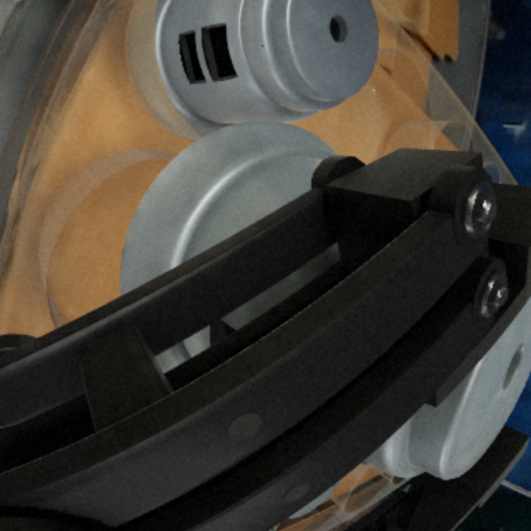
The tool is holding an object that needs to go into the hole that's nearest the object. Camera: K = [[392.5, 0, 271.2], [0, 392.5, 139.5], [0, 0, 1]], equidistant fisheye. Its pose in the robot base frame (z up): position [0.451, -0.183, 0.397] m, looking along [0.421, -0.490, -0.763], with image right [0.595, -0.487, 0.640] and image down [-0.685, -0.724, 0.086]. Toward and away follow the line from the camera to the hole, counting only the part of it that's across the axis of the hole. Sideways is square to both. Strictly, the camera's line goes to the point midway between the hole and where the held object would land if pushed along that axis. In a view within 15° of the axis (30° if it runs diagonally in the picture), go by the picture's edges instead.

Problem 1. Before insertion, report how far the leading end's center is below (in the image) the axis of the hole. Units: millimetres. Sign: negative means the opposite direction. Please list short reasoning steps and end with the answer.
Leading end at [260, 265], hole at [177, 284]
Gap along the axis ≈ 35.8 mm
Pushed straight in, it lands at [203, 235]
Its miss has a component of 55.2 px up in the image
Scale that way ≈ 2.53 px/mm
Offset = 55.2 / 2.53 = 21.8 mm
Final answer: -21.8

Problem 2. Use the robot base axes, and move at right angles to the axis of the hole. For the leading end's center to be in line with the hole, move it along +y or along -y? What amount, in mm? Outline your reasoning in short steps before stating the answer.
Move down in the image ≈ 21.8 mm, along [-0.99, -0.12, 0.00]
Move farther from the camera ≈ 3.0 mm, along [0.12, -0.99, 0.00]
y: 21.8 × -0.12 + 3.0 × -0.99 = -5.6 mm
Final answer: -y, 5.6 mm

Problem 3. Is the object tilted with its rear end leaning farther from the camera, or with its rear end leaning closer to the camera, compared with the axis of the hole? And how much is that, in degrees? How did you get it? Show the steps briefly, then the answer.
If it were straight, the object would be seen about 44° from end-on
It's seen about 40° from end-on
Its rear end leans 44 - 40 = 4° closer to the camera, so its leading end points farther from the camera
Final answer: closer, 4 deg

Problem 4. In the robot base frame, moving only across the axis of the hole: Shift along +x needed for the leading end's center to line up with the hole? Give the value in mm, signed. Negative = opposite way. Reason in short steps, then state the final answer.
Move down in the image ≈ 21.8 mm, along [-0.99, -0.12, 0.00]
Move farther from the camera ≈ 3.0 mm, along [0.12, -0.99, 0.00]
x: 21.8 × -0.99 + 3.0 × 0.12 = -21.2 mm
Final answer: -21.2

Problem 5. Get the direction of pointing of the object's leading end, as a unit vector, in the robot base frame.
[0.00, -0.08, -1.00]

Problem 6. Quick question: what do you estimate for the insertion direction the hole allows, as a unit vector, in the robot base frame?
[0.00, 0.00, -1.00]

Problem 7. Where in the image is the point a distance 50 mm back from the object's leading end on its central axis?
[386, 321]

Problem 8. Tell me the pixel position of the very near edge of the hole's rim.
[72, 211]

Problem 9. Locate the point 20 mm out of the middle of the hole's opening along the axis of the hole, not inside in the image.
[203, 305]

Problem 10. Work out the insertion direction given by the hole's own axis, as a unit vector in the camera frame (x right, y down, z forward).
[-0.64, -0.09, 0.76]

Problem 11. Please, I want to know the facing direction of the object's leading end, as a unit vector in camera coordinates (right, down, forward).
[-0.60, -0.03, 0.80]

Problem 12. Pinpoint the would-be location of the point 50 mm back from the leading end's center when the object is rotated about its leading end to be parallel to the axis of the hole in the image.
[391, 327]

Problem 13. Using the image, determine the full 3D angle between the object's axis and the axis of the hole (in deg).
5 deg
